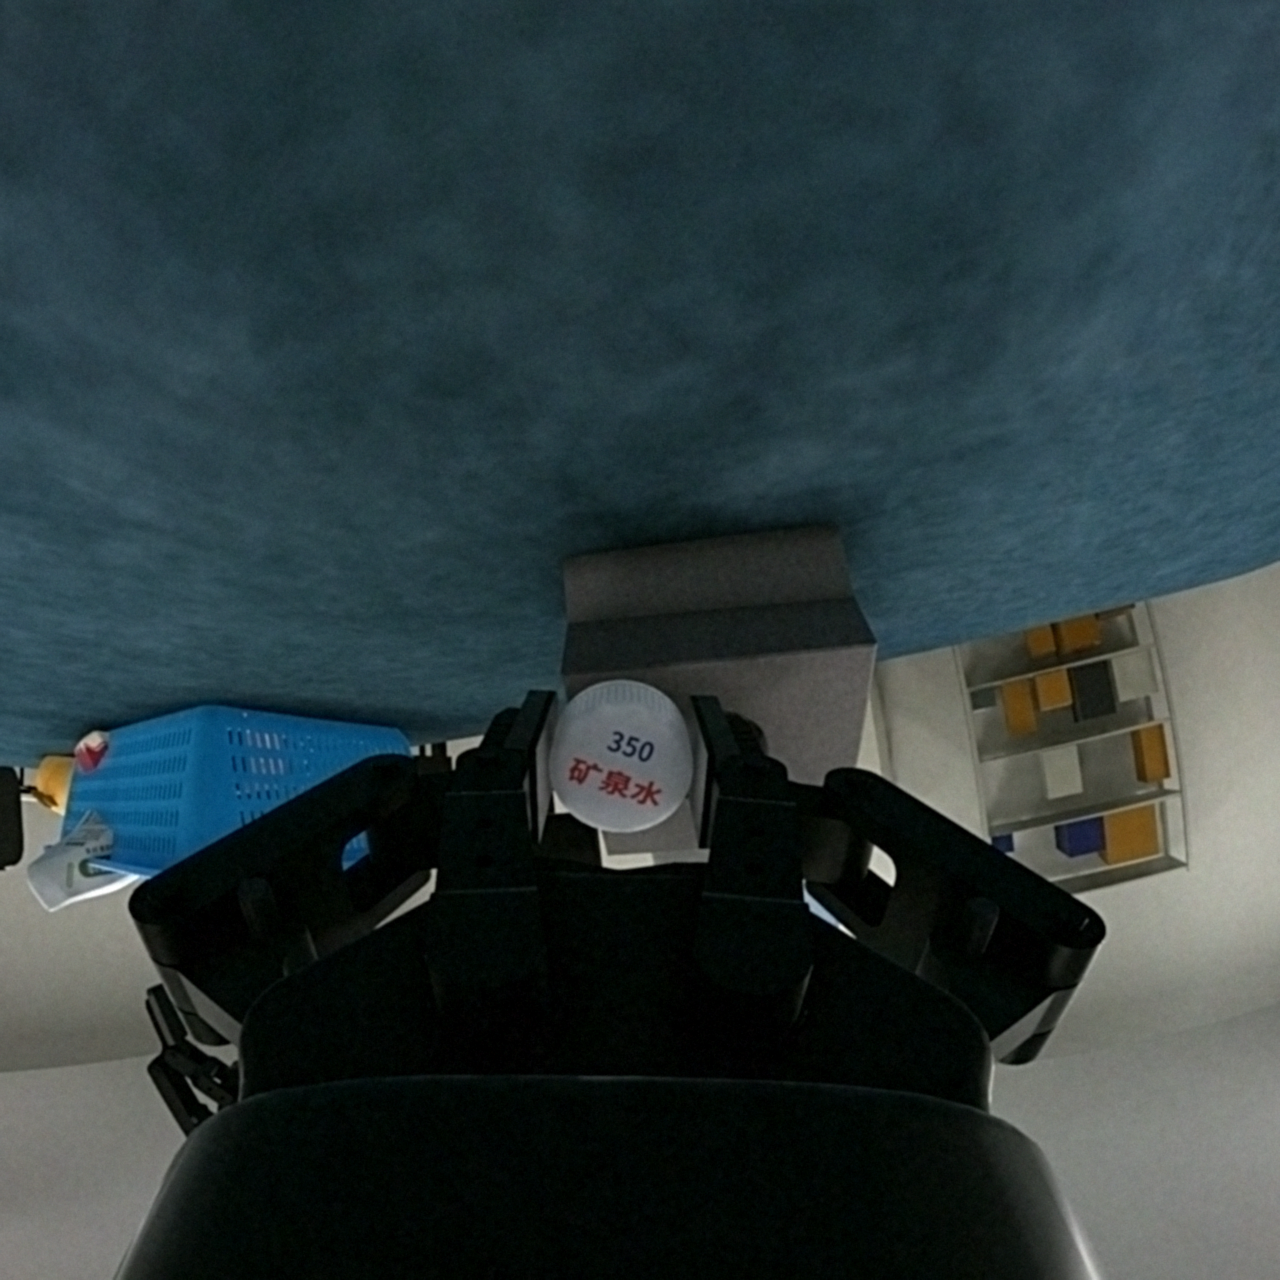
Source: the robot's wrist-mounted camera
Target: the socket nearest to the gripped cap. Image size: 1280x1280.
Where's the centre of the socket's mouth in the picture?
[703, 757]
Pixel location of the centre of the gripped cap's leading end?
[621, 743]
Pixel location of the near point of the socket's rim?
[703, 709]
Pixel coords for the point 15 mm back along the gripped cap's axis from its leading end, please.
[621, 768]
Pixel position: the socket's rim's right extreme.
[768, 753]
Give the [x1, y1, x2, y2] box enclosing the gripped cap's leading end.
[554, 679, 687, 802]
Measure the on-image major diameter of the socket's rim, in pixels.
132 px
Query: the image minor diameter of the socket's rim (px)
89 px
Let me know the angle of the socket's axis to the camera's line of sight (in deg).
48°
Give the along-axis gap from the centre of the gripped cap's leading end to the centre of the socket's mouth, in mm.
15.8 mm
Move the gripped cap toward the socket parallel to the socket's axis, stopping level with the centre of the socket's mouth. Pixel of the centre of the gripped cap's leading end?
[622, 700]
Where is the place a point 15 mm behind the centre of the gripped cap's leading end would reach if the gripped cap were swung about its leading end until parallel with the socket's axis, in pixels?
[620, 790]
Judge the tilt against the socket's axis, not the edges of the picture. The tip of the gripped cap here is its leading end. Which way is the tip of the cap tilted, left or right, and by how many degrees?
Left, 2 degrees
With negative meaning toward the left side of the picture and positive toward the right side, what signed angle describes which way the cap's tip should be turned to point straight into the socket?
+2°
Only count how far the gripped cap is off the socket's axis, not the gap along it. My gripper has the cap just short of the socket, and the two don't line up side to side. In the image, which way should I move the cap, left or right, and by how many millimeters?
Right, 21.7 mm
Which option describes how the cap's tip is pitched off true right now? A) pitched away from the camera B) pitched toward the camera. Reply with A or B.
A
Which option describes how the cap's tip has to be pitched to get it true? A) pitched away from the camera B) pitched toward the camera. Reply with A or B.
B
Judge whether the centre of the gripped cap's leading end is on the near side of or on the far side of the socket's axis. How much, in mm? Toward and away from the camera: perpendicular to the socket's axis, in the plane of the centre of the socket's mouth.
Near side, 23.9 mm
